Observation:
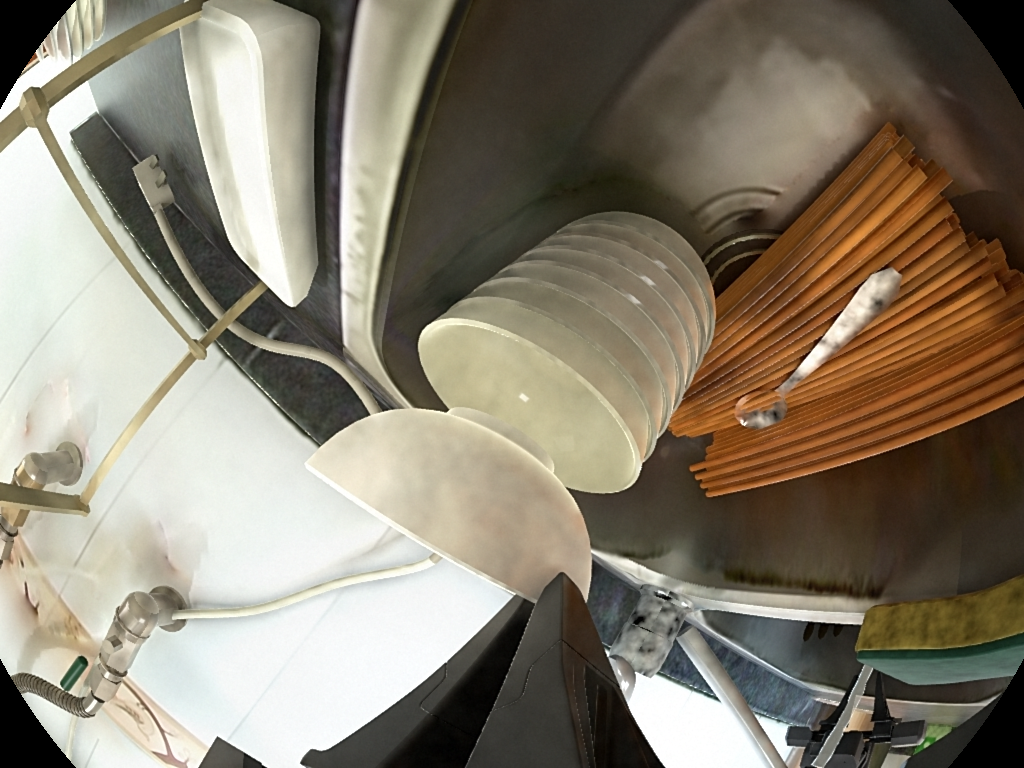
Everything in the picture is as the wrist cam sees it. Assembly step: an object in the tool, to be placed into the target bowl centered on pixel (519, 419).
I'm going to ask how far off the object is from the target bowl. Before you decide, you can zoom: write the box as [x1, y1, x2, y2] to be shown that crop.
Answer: [260, 110, 760, 610]
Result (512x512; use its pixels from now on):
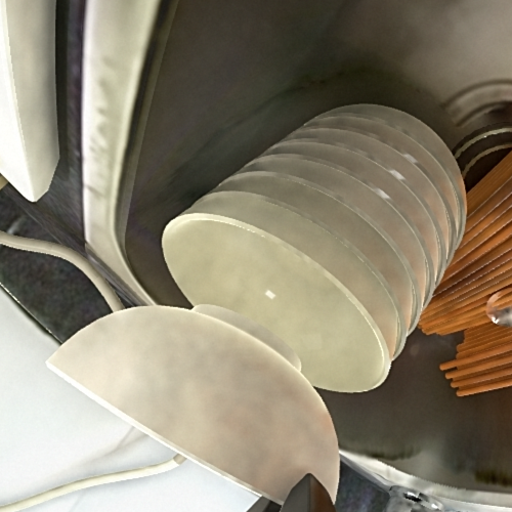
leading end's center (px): [245, 341]
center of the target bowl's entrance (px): [265, 317]
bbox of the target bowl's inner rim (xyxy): [165, 220, 382, 388]
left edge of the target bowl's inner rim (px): [165, 246]
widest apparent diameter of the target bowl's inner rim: 254 px
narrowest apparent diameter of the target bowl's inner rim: 106 px
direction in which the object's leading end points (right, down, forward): [0.46, -0.77, 0.45]
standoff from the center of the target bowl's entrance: 17.8 mm
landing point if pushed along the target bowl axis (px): [268, 308]
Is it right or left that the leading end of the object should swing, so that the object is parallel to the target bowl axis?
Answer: right
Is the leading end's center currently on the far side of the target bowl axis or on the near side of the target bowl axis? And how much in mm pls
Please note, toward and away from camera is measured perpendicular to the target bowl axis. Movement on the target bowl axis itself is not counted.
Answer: 9.7 mm to the near side
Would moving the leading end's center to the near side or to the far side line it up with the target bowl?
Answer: far side
